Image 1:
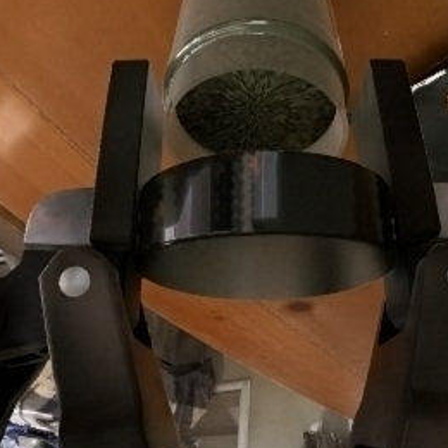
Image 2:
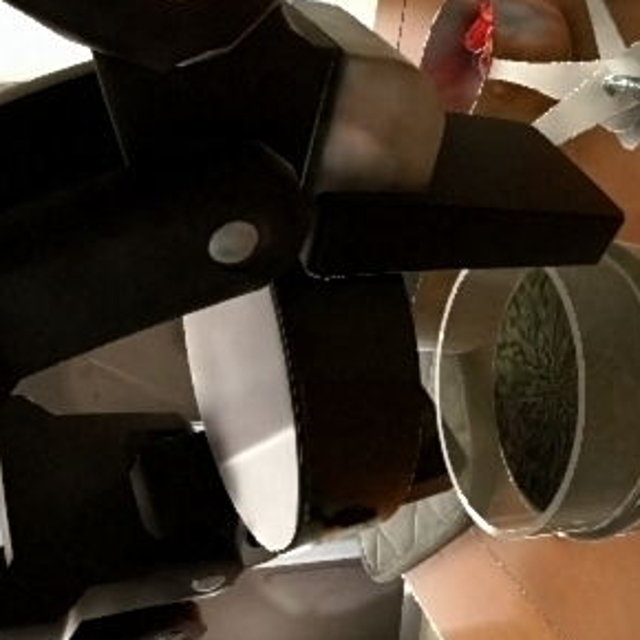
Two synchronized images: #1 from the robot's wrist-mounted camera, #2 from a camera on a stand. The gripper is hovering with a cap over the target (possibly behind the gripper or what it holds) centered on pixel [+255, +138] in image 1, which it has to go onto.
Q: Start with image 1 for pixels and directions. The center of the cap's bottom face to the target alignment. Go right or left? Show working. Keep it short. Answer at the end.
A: Leading end at [264, 208], target at [255, 138]
Gap along the axis ≈ 22.5 mm
Pushed straight on, it lands at [264, 120]
Its miss has a component of 8.8 px right
Scale that way ≈ 4.74 px/mm
Offset = 8.8 / 4.74 = 1.9 mm
=> Left
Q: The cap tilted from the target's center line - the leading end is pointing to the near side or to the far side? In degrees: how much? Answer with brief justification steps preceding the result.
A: If it were straight, the cap would be seen about 54° from end-on
It's seen about 68° from end-on
Its tail end leans 68 - 54 = 14° to the far side, so its leading end points to the near side
=> Near side, 14°
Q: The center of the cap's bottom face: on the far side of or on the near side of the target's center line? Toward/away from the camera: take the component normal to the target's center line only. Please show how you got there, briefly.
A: Image 1: leading end at [264, 208], target at [255, 138]
Image 2: leading end at [322, 349], target at [494, 389]
Let g be the gap along the axis, d the offset away from image 1's camera, and s the offset to the right in image 1
s ≈ 1.9 mm
In image 1 it looks 12.4 mm out along the axis: 0.72 g + 0.7 d - 0.01 s = 12.4
In image 2 it looks 20.8 mm out along the axis: 0.88 g - 0.32 d - 0.36 s = 20.8
Solving: g = 22.5 mm, d = -5.4 mm
=> Near side
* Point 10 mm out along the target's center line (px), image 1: [254, 173]
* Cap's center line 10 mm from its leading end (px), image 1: [265, 262]
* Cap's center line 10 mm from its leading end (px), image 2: [245, 365]
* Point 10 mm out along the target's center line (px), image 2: [424, 390]
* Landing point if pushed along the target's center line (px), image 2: [486, 350]
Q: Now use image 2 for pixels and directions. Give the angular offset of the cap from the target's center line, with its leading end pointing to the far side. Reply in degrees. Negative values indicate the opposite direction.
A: 11
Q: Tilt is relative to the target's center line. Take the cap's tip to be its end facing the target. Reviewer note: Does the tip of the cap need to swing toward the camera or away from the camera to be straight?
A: The tip needs to swing 11° toward the camera.
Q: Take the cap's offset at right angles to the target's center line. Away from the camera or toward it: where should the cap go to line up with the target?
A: Toward it
